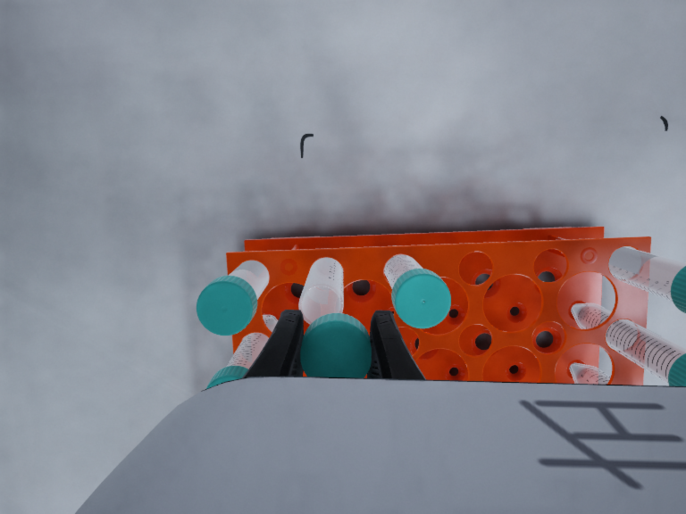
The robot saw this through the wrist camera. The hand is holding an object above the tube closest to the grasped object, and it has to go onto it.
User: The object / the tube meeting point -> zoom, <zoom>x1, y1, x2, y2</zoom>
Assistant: <zoom>250, 220, 430, 400</zoom>
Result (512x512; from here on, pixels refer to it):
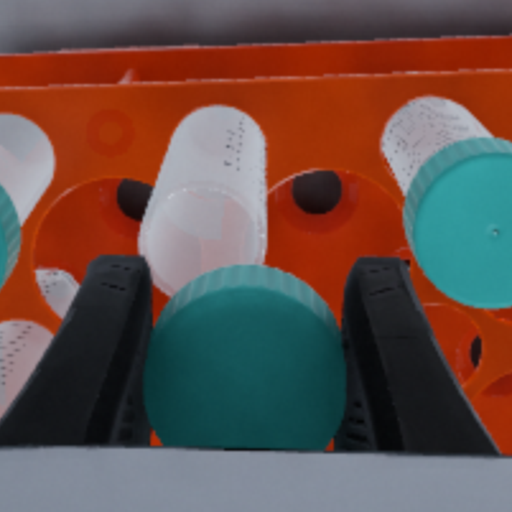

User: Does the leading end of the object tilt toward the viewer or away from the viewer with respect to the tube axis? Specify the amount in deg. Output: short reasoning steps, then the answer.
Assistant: Leading end at (246, 360)
10 mm back along its center line: (245, 387)
If it were straight, that would be at (245, 393)
The difference has a component of 5.6 px toward the viewer
At about 9.43 px/mm, that's 5.6 / 9.43 = 0.6 mm
Its tail end leans asin(0.6 / 10) = 3° that way, so its leading end points away from the viewer
So: away, 3 deg

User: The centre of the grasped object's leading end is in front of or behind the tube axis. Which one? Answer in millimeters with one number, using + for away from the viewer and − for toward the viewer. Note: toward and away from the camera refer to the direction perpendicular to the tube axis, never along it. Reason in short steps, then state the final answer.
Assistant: Leading end at (246, 360), tube at (202, 243)
Gap along the axis ≈ 33.5 mm
Pushed straight on, it lands at (249, 277)
Its miss has a component of 28.9 px away from the viewer
Scale that way ≈ 7.44 px/mm
Offset = 28.9 / 7.44 = 3.9 mm
So: 3.9
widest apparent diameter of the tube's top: 129 px
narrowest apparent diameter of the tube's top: 124 px
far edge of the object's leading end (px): (236, 457)
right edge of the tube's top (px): (266, 249)
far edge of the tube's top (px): (196, 305)
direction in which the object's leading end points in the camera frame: [0.00, -0.10, 1.00]
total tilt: 3 deg
